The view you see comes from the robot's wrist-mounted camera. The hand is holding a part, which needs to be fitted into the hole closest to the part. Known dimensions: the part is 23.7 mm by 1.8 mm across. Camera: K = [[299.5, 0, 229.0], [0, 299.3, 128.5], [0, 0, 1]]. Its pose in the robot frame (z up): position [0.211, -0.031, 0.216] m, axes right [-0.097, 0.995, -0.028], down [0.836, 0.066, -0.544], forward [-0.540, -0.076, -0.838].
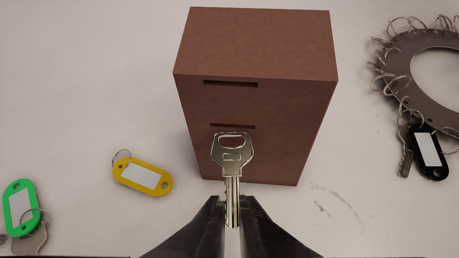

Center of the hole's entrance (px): [232, 126]
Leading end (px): [231, 131]
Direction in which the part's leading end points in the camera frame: [-0.01, -0.92, 0.39]
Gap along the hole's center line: 2 mm
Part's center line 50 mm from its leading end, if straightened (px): [221, 222]
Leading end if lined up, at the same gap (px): [231, 129]
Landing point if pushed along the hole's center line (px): [231, 127]

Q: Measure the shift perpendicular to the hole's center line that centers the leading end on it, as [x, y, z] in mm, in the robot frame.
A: [0.0, 0.3, 1.7]

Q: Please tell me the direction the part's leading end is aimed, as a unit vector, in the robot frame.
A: [-0.98, -0.10, 0.17]

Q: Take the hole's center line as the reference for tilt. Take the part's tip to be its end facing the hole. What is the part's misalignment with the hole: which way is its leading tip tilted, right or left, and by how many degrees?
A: Left, 6 degrees

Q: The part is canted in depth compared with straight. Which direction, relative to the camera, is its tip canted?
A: Toward the camera

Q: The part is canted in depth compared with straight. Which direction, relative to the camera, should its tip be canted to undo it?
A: Away from the camera

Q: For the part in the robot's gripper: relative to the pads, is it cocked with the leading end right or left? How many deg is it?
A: 0°

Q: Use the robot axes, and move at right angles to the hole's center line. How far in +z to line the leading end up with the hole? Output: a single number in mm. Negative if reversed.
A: 2
